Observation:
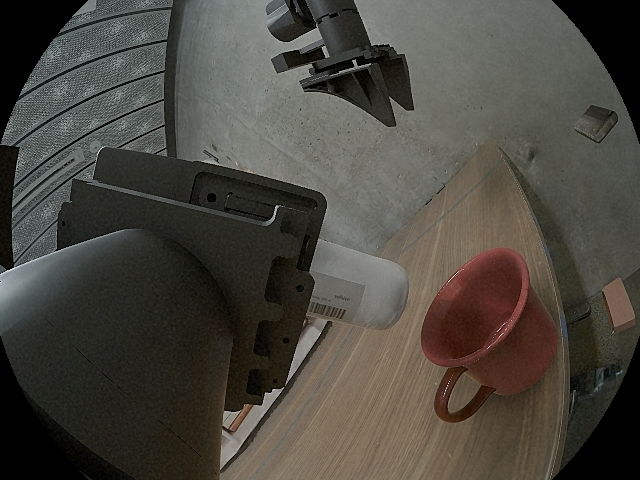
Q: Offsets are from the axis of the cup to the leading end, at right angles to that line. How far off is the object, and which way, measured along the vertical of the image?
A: 31.0 mm toward the bottom
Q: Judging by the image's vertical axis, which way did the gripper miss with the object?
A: Down
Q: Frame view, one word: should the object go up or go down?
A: up
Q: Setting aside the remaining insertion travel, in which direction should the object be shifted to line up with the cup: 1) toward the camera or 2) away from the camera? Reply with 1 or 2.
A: 1
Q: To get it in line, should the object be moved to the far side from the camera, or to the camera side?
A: To the camera side, 18.7 mm.
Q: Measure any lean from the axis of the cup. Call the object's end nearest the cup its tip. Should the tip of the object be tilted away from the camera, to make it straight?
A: No
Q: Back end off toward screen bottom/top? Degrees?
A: Toward screen bottom, 22°
